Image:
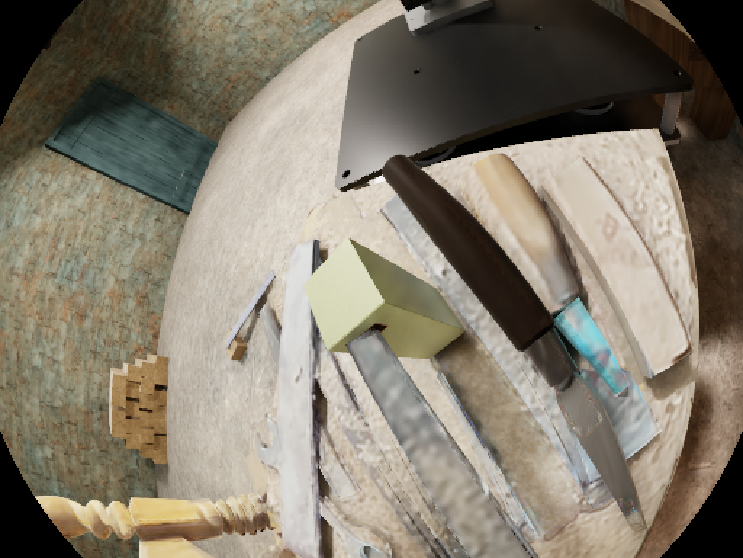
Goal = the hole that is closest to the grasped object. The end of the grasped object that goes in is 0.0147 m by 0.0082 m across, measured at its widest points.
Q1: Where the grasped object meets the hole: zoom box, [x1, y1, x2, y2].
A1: [270, 290, 450, 470]
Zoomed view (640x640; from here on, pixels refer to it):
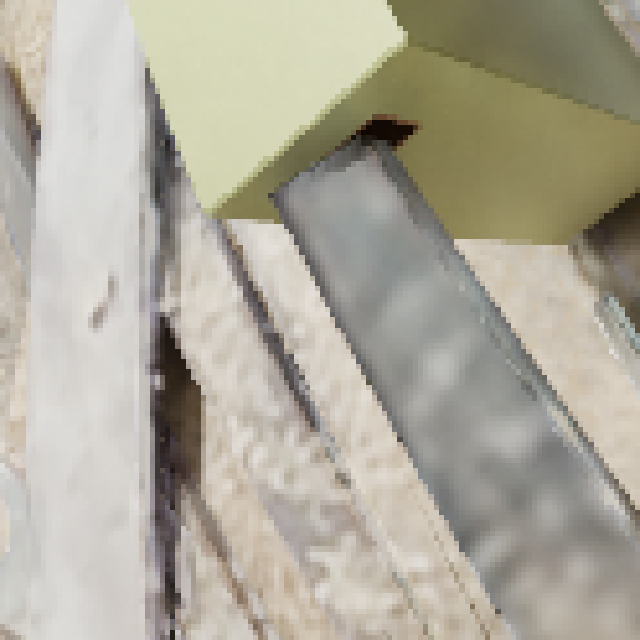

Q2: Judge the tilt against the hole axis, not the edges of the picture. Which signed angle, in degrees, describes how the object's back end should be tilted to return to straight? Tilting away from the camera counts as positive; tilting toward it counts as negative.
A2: -2°

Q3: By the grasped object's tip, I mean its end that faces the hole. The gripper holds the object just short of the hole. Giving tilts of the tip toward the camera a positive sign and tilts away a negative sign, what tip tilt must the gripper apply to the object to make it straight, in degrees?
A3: -2°

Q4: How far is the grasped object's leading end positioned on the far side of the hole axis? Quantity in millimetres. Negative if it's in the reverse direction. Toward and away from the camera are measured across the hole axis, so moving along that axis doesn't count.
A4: -3.6

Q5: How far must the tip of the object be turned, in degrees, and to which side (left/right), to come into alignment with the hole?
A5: 5 degrees, right

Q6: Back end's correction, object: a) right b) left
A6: b
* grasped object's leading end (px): (326, 164)
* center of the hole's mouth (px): (352, 160)
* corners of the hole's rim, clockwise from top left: (284, 193), (375, 116), (420, 127), (331, 200)
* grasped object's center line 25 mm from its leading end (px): (437, 347)
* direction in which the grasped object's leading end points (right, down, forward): [-0.49, -0.70, 0.53]

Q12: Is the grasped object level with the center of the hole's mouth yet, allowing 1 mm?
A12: yes
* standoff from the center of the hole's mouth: 0.7 mm
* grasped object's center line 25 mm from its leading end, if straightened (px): (418, 355)
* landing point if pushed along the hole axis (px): (323, 160)
